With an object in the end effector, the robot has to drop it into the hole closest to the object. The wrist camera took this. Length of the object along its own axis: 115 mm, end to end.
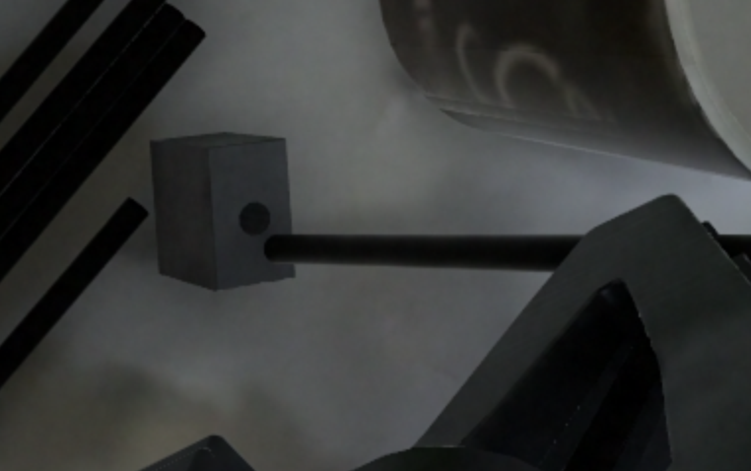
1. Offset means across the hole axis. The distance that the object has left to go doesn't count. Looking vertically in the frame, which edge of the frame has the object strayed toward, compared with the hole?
The bottom edge

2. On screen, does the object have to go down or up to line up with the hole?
Up

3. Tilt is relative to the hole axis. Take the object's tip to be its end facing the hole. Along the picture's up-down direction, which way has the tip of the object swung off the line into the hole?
Downward

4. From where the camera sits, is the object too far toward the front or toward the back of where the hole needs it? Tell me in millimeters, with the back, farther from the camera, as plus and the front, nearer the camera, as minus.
+4.4 mm
